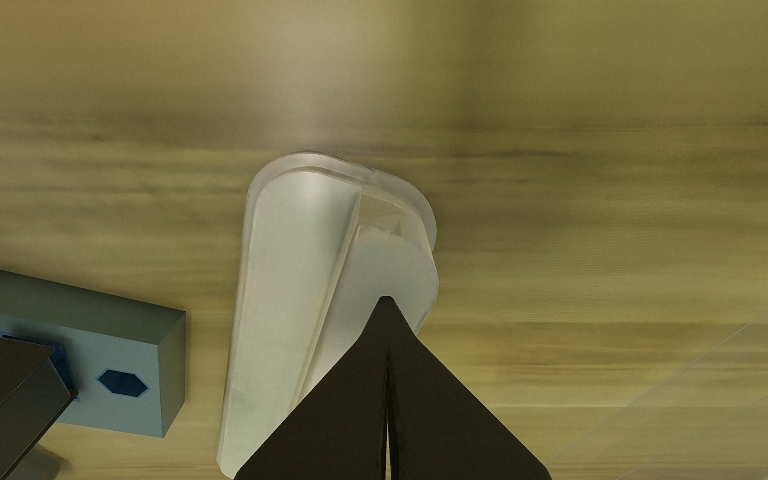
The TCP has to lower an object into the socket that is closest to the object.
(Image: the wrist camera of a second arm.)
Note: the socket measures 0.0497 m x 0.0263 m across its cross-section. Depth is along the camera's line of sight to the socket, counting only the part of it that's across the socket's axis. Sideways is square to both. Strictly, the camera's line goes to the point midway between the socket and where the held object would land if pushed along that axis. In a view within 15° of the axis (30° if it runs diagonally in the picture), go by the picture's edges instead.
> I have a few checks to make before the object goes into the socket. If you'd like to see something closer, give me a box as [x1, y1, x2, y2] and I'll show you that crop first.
[0, 300, 150, 450]
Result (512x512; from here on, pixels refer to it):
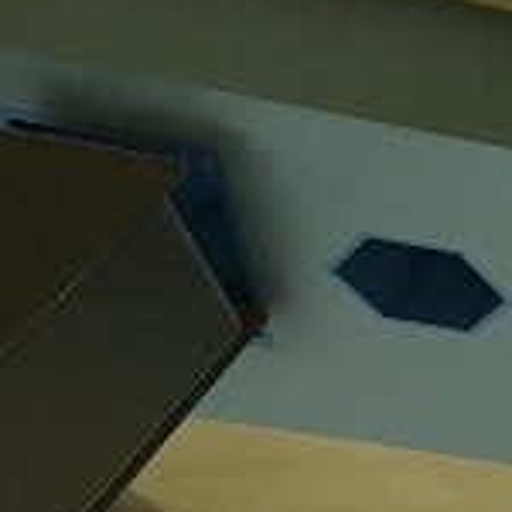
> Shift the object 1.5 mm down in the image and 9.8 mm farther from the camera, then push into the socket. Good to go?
Not yet. Swing the object's tail end 4 deg up in the image and 5 deg closer to the camera, pivoting on its leading end. Then make that move, and guide it straight in.
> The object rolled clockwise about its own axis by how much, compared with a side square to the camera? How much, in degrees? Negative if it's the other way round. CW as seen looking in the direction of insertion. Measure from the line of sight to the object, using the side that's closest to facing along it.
-32
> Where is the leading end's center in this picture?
[148, 221]
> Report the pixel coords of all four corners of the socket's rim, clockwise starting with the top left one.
[3, 116], [209, 155], [264, 339], [89, 310]
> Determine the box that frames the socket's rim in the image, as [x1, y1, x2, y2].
[3, 116, 264, 339]
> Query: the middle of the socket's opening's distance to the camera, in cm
25.5 cm
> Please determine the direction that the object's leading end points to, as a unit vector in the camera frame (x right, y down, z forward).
[0.02, -0.59, 0.81]
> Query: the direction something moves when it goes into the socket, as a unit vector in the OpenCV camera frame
[-0.01, -0.51, 0.86]
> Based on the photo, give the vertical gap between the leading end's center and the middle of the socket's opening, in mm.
2.4
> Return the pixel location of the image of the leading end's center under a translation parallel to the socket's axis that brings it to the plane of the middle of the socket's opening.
[163, 208]
